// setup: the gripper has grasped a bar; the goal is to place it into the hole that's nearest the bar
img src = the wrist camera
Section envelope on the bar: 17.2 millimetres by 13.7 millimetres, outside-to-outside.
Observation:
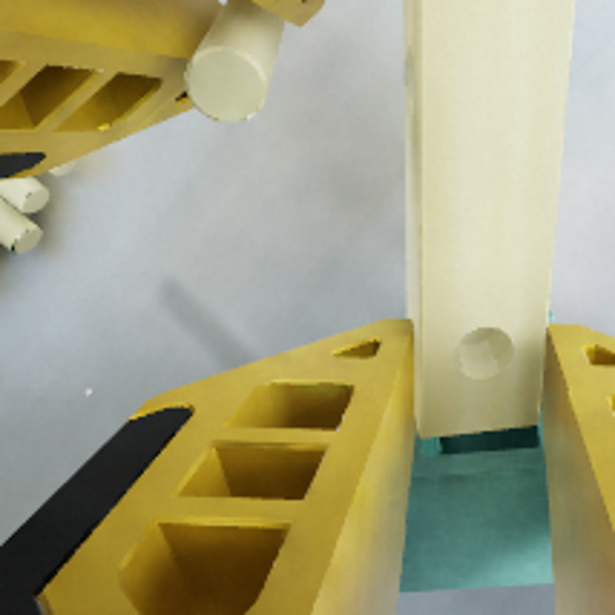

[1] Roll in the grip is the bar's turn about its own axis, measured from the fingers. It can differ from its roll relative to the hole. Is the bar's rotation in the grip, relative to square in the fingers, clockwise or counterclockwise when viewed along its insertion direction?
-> Counterclockwise
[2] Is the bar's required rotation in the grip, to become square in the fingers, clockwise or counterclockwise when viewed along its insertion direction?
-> Clockwise
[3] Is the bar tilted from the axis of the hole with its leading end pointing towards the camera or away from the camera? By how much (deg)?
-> Towards, 1°
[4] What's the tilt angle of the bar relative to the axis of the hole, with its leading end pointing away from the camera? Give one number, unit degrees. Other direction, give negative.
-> -1
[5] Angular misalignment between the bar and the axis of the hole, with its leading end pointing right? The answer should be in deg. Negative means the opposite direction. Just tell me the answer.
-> -9
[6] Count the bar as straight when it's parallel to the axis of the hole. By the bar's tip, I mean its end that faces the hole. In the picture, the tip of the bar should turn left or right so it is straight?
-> right
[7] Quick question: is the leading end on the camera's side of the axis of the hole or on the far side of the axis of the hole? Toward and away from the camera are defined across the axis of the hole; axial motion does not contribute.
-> Camera's side
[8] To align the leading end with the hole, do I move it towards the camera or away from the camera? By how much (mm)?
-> Away, 8.7 mm
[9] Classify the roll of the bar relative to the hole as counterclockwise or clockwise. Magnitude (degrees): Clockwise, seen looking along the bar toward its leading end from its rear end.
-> Counterclockwise, 13°
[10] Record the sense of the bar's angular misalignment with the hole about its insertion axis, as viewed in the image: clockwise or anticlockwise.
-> anticlockwise
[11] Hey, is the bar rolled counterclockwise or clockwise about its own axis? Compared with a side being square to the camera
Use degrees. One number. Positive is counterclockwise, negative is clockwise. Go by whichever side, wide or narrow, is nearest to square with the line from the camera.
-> +13
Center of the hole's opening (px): (480, 417)
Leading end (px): (470, 402)
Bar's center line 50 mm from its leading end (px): (482, 64)
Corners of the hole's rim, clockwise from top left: (427, 392), (534, 382), (540, 447), (420, 456)
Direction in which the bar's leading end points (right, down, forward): [-0.02, 0.91, 0.41]
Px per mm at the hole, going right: 6.0
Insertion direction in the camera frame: [0.13, 0.89, 0.44]
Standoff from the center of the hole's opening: 10.9 mm
